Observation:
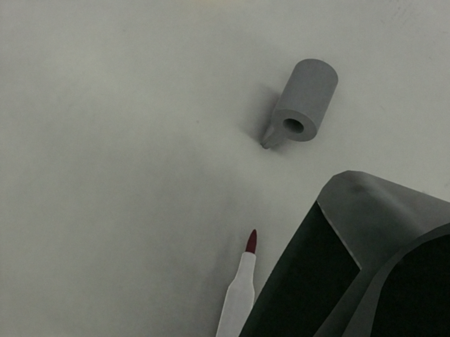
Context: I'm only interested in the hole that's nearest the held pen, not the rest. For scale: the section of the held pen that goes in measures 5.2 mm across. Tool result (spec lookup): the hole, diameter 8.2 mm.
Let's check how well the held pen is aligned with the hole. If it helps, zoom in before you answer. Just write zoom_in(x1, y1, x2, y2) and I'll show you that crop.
zoom_in(120, 67, 390, 337)
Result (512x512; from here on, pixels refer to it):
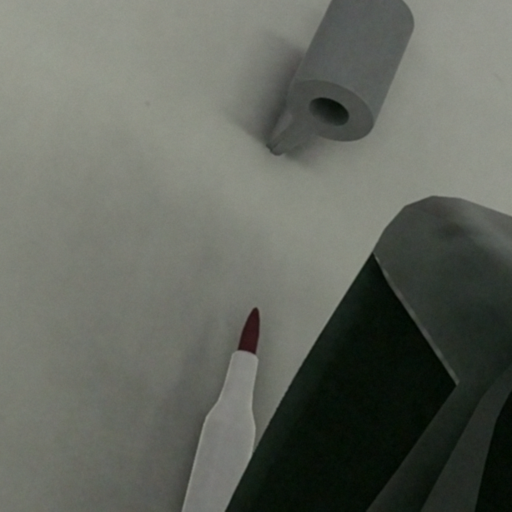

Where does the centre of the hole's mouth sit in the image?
(328, 111)

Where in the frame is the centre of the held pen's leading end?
(256, 307)

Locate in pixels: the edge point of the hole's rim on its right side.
(348, 120)

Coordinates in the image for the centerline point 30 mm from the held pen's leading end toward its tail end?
(219, 476)

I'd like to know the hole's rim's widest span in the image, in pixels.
42 px

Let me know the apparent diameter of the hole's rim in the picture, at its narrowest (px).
25 px

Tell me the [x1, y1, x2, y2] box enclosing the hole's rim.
[308, 97, 349, 125]

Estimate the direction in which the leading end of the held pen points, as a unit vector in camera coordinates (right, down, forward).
[0.24, -0.85, 0.46]

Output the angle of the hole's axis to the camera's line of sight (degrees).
54°

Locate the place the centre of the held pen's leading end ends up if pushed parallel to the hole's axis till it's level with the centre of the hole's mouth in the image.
(328, 142)

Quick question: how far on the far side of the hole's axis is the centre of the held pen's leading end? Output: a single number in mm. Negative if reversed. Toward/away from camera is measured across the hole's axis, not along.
9.6

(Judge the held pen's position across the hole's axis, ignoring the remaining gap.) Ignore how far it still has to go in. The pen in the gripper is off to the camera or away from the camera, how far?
Away from the camera, 9.6 mm.

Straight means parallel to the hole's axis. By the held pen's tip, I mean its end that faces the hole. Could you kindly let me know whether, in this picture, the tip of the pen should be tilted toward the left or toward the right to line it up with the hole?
The tip should be tilted toward the right.

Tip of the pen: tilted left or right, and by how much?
Left by 11°
